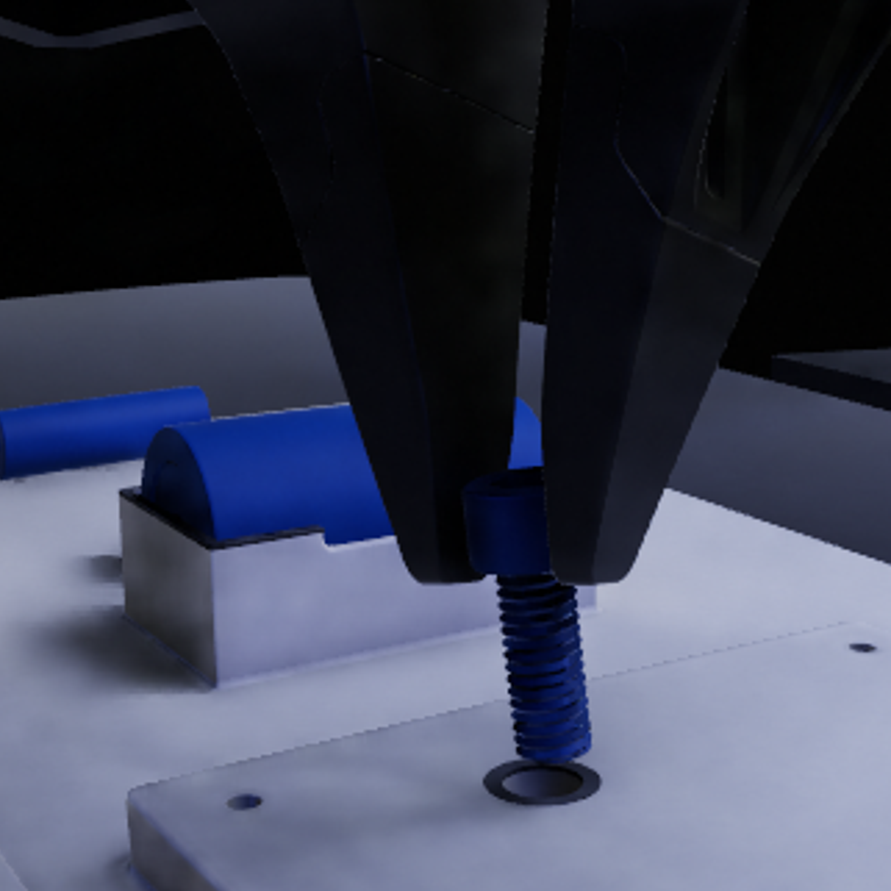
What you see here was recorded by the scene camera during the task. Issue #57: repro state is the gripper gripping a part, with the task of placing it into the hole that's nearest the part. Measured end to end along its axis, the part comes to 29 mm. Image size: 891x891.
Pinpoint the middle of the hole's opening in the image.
(542, 781)

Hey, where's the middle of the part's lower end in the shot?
(554, 749)

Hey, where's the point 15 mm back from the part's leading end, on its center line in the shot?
(538, 611)

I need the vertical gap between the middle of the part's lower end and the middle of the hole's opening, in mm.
5 mm

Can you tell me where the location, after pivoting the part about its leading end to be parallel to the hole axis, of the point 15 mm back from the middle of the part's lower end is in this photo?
(556, 610)

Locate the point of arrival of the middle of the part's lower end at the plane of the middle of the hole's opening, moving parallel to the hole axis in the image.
(554, 794)

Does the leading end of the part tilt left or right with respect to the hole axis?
Right

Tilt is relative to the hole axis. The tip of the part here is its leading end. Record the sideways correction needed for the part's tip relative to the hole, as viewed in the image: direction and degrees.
Left, 7°

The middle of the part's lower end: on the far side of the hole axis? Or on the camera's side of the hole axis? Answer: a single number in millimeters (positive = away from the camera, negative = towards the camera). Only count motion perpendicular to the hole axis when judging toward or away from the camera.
-4

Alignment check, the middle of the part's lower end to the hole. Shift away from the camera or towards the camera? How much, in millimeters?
Away, 4 mm

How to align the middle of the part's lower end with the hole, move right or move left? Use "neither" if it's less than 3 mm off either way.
neither

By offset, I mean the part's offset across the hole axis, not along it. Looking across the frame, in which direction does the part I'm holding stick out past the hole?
To the right.
